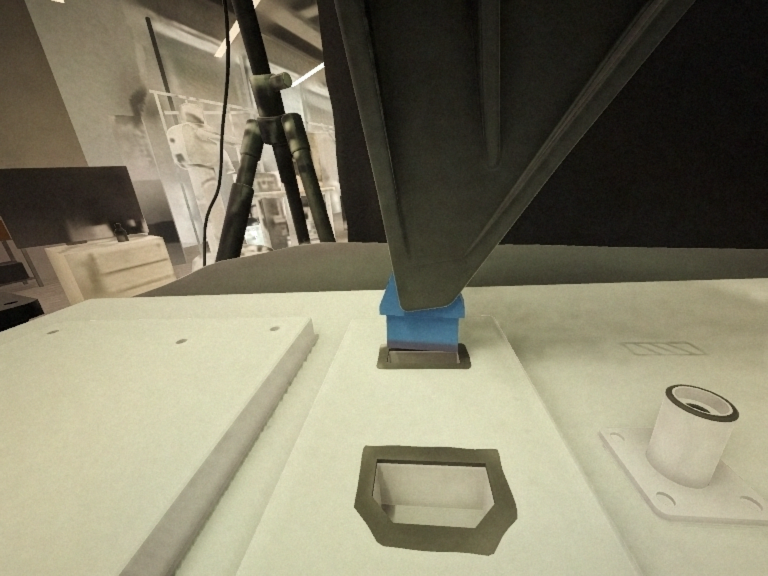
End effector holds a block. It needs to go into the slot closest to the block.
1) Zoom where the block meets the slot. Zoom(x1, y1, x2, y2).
zoom(350, 280, 470, 400)
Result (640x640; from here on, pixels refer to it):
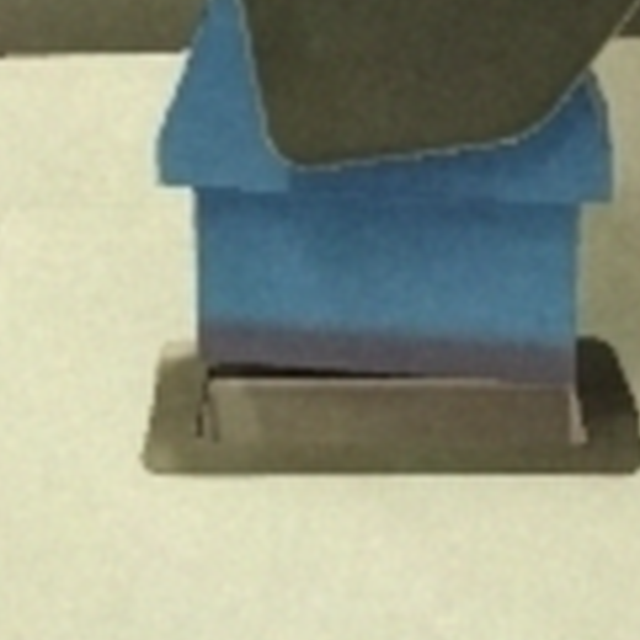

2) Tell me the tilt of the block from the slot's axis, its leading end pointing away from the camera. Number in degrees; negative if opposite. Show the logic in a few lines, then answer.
If it were straight, the block would be seen about 59° from end-on
It's seen about 67° from end-on
Its top leans 67 - 59 = 8° farther from the camera, so its leading end points closer to the camera
Answer: -8

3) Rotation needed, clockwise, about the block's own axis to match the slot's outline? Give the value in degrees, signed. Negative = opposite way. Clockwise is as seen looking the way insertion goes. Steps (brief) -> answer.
Across its leading end, its midline runs from (212, 336) to (575, 359)
Matched to the slot, that would run from (208, 345) to (574, 350)
So it's rolled about 8° clockwise
Answer: -8

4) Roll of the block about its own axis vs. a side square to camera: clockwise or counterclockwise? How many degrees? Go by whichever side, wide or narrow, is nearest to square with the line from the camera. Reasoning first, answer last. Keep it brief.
Across its leading end, its midline runs from (212, 336) to (575, 359)
Square to the camera, that would run from (208, 343) to (574, 351)
So it's rolled about 7° clockwise
Answer: Clockwise, 7 degrees

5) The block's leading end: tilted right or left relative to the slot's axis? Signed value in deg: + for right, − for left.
-1

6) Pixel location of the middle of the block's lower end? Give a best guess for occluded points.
(388, 347)

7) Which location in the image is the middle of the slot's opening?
(388, 401)

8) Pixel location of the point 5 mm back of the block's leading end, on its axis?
(388, 253)

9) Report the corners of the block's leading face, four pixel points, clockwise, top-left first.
(225, 313), (575, 334), (575, 387), (197, 360)

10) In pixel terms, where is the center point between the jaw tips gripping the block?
(412, 110)

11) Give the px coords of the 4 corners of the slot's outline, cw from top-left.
(207, 363), (572, 361), (593, 444), (193, 444)

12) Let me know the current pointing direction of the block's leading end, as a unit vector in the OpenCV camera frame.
[0.03, 0.98, 0.20]

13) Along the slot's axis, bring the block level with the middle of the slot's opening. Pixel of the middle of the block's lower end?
(390, 400)

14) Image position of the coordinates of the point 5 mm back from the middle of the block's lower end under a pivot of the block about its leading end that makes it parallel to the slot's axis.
(386, 260)

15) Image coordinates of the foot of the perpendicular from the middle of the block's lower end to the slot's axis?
(387, 348)
